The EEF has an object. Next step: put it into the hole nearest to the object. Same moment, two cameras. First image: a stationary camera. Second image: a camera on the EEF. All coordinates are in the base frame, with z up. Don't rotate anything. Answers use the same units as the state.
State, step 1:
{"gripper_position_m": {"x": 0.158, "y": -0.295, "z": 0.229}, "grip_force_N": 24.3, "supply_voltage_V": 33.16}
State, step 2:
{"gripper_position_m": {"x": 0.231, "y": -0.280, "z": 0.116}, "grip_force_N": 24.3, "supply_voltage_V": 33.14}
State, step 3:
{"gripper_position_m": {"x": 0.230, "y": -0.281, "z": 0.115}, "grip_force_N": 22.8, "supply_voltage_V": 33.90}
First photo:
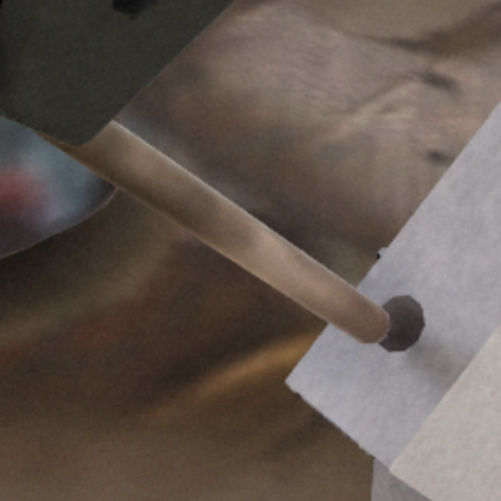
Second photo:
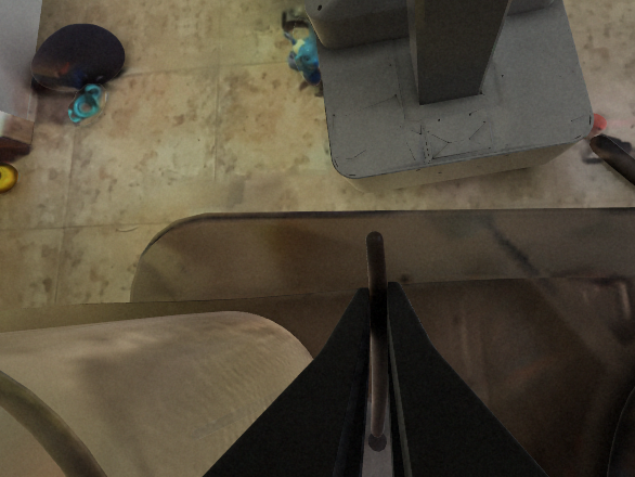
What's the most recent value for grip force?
22.8 N
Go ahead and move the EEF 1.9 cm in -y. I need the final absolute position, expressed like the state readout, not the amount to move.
{"x": 0.230, "y": -0.300, "z": 0.115}
